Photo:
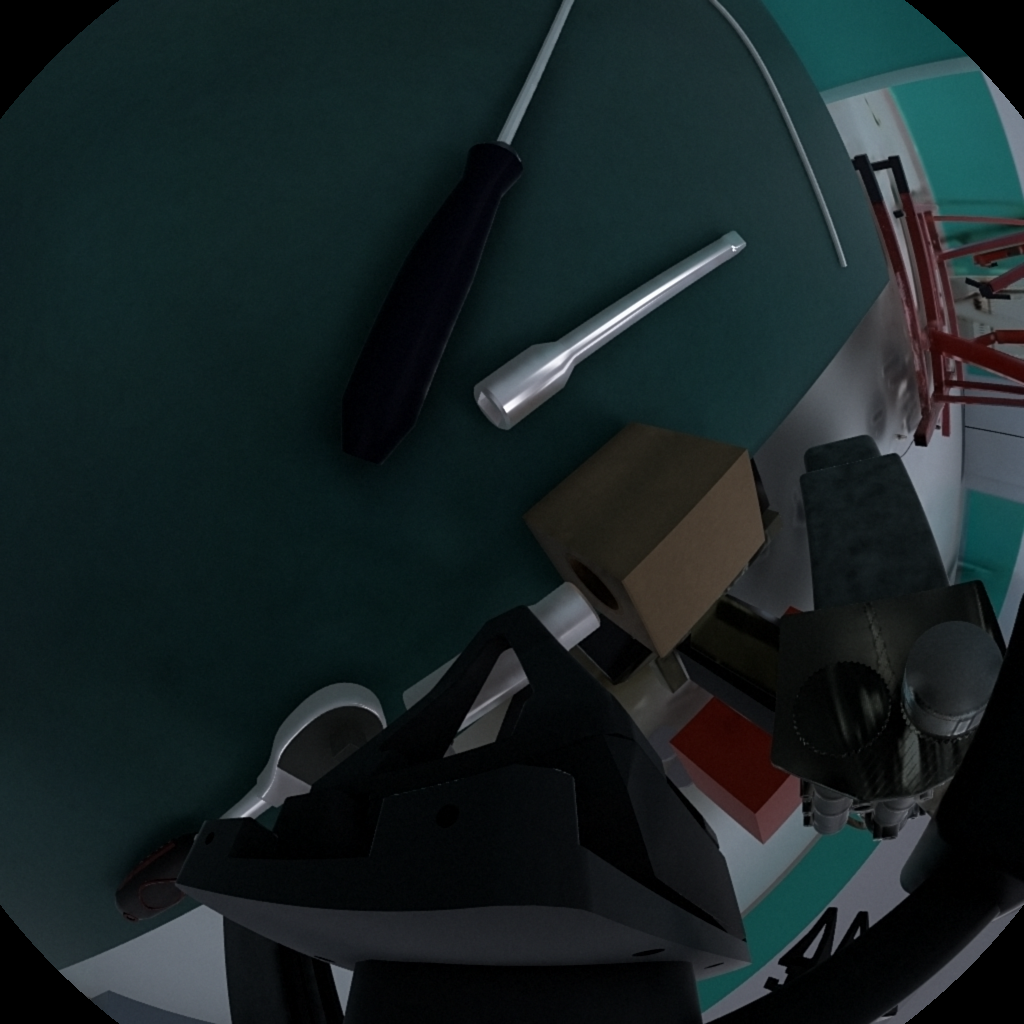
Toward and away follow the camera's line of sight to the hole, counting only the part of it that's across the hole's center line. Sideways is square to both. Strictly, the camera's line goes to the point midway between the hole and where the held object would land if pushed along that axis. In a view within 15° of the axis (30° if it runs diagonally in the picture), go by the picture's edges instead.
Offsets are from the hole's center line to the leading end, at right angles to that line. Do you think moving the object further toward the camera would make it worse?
No
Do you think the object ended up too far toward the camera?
No
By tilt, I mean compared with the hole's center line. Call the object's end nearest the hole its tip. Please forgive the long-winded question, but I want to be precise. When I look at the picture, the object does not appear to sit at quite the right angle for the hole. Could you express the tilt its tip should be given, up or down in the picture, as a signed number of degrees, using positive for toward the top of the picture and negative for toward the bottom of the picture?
+6°
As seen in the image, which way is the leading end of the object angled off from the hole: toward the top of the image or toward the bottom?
bottom
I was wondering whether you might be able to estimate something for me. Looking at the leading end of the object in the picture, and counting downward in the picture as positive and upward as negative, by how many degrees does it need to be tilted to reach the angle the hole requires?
-6°
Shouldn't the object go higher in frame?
Yes
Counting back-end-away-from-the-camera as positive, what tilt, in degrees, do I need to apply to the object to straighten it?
-2 degrees
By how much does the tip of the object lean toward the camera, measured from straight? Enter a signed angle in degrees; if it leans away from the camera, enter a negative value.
2°
